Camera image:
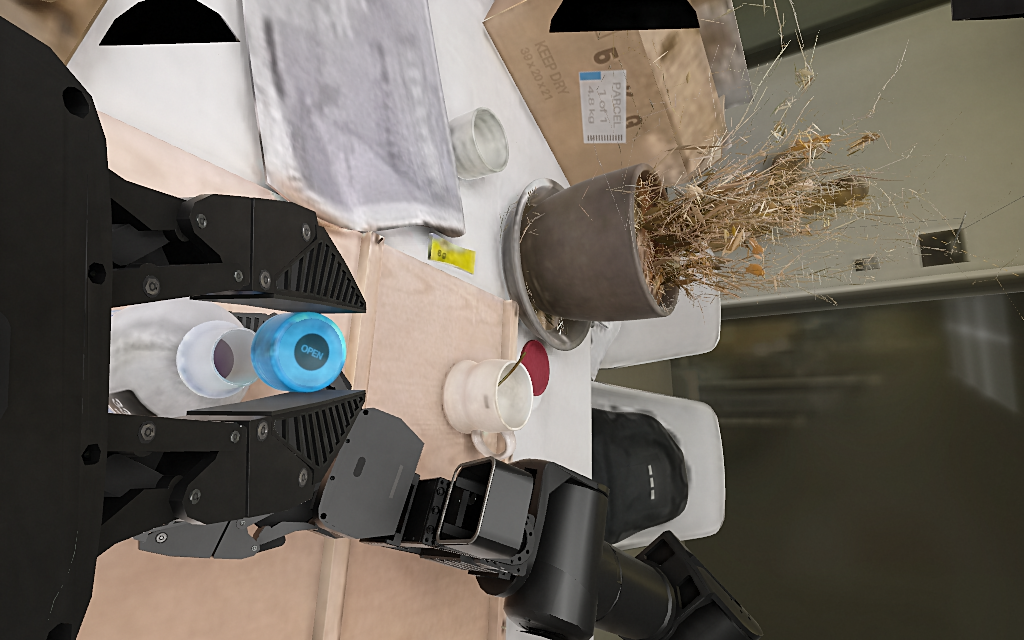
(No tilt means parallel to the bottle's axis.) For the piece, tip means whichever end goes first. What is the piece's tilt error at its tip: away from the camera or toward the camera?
The tip is off by 8.6° away from the camera.
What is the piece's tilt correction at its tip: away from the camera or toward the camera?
The tip needs 8.6° toward the camera.
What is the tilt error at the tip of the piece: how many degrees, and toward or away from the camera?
8.6° away from the camera
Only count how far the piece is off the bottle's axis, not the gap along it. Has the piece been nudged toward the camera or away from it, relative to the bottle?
Away from it
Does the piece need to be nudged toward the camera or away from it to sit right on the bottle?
Toward it
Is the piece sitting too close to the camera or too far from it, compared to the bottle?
Too far
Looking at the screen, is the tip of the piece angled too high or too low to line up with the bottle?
Too high
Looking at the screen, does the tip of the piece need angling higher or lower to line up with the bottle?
Lower
